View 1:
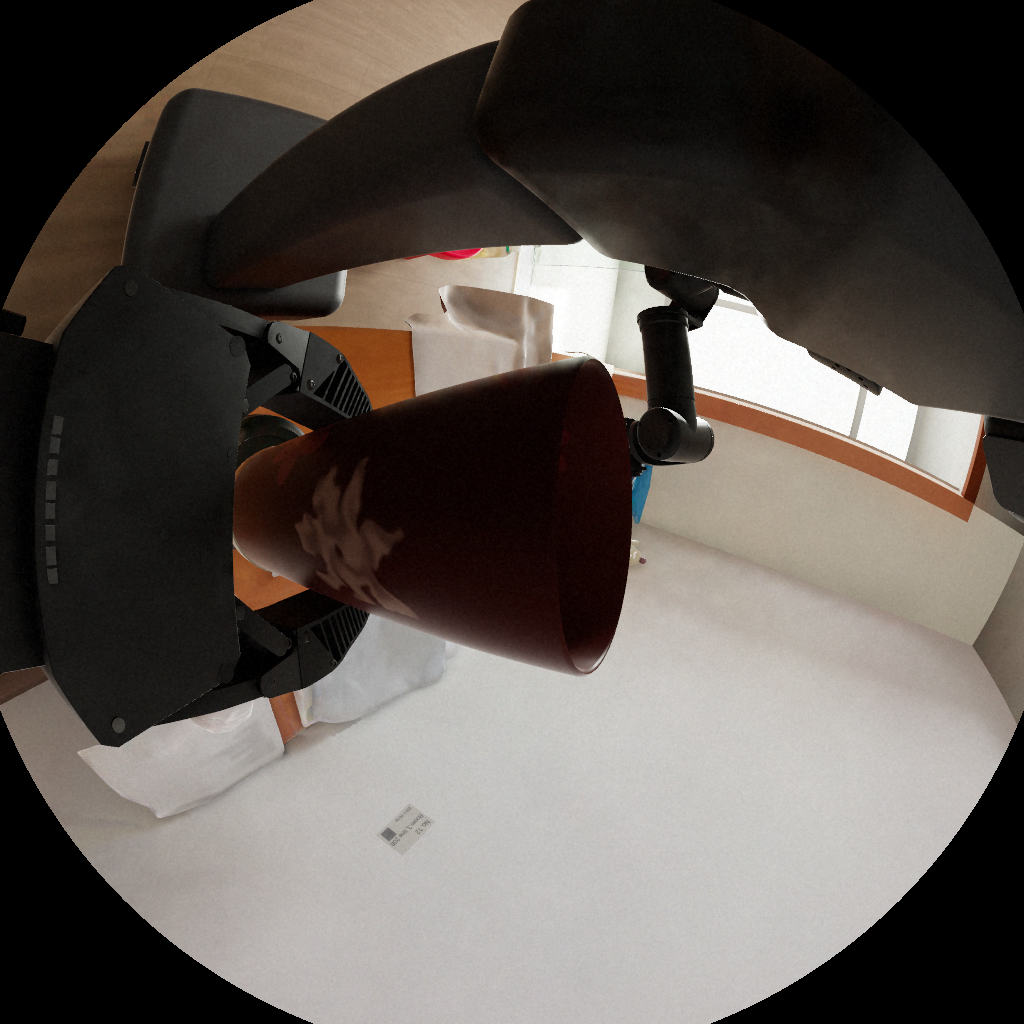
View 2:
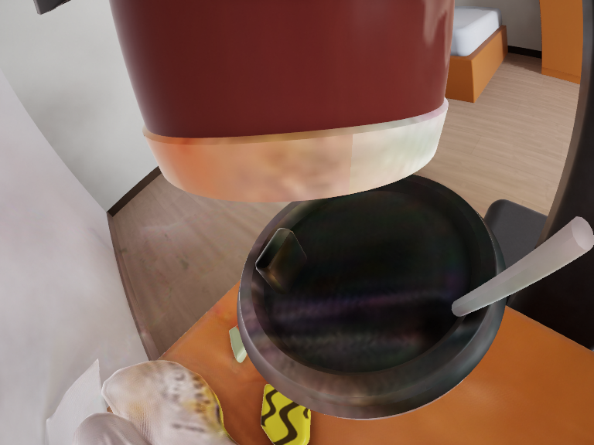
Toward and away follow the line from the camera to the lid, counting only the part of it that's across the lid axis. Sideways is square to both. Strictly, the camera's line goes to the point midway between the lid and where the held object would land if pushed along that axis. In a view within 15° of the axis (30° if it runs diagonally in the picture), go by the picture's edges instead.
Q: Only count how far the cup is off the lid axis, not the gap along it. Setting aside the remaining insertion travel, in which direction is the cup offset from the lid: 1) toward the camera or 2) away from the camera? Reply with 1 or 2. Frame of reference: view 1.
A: 1
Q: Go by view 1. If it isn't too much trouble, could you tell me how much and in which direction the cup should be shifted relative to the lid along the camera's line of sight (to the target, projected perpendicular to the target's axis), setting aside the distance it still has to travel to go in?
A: 9 mm away from the camera
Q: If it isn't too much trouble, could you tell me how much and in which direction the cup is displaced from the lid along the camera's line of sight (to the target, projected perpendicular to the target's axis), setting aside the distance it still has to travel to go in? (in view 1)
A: 9 mm toward the camera
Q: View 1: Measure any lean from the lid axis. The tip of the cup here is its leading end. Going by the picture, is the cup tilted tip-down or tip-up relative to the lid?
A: tip-down
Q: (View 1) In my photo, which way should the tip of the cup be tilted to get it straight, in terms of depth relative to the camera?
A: Toward the camera
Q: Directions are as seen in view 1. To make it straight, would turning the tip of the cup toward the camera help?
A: Yes
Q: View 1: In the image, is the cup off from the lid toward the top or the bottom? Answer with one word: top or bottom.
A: bottom
